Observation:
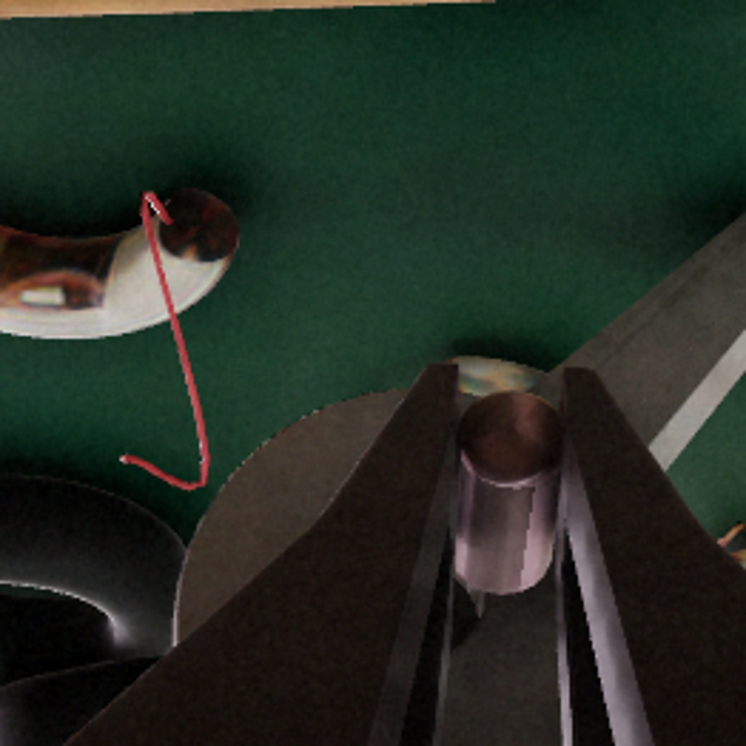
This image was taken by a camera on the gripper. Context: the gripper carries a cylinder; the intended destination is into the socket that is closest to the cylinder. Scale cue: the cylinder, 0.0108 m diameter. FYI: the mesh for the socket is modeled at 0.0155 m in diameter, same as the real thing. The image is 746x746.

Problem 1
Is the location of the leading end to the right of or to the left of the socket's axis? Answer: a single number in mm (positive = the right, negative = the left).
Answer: +8.6
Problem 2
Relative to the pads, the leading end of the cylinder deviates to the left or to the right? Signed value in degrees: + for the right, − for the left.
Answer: -3
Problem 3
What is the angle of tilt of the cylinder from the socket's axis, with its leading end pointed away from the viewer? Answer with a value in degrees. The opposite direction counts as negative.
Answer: -10
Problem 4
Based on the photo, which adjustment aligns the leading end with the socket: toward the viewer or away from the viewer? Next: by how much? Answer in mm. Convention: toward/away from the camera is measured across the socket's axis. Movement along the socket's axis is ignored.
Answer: 0.5 mm away
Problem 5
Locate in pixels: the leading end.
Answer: (499, 549)
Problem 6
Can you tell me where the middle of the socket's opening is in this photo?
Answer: (415, 589)
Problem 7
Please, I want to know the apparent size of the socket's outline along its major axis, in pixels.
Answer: 142
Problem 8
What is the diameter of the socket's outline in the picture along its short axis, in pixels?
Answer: 136
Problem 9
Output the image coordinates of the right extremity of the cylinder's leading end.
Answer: (551, 554)
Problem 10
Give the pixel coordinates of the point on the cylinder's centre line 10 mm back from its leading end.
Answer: (507, 488)
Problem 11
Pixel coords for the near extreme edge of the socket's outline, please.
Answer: (407, 661)
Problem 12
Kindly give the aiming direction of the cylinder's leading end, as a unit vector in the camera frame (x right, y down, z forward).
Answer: [-0.08, 0.81, 0.58]
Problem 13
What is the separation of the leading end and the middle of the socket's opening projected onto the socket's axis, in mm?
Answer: 12.7
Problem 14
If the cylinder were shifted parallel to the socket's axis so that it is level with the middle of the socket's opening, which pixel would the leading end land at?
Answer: (492, 600)
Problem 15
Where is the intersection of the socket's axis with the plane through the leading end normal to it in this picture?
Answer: (417, 538)
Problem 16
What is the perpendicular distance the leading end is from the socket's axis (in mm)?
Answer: 8.6
